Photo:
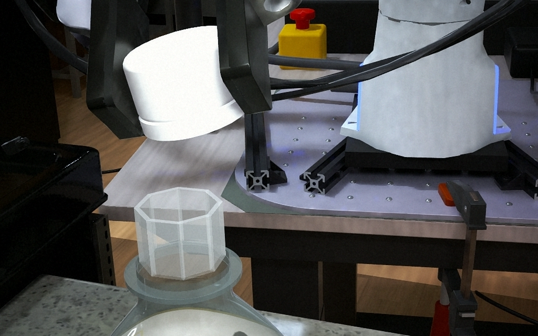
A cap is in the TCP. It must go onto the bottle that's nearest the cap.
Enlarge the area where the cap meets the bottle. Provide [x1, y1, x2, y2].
[50, 40, 320, 310]
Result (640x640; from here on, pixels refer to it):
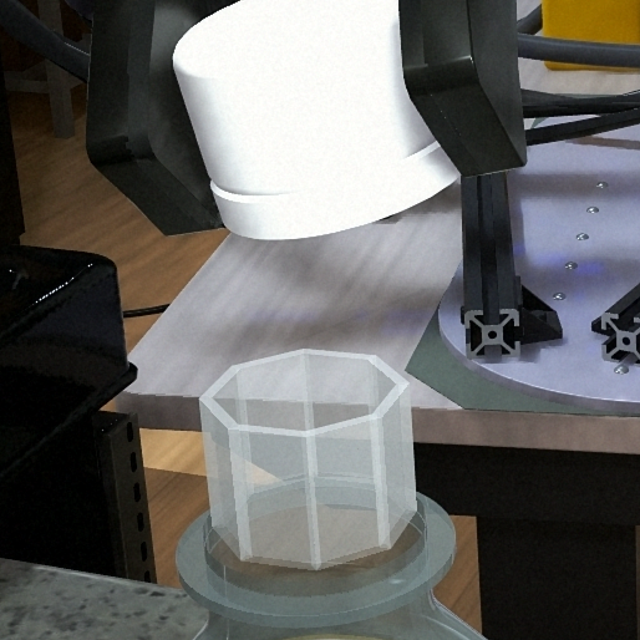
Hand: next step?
Tilt the cap's upper end 13 degrees right, pivoting on its leading end. Move the cap 6.8 mm left. Then guide it straight on.
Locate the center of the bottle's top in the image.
[304, 390]
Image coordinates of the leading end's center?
[350, 181]
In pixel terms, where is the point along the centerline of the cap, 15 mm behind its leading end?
[310, 53]
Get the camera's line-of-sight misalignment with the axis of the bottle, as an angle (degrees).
65 degrees
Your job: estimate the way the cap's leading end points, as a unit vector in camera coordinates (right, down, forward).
[0.25, 0.88, 0.41]
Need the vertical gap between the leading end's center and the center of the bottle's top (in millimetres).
25.2 mm
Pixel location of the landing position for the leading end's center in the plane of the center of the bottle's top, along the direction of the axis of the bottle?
[364, 389]
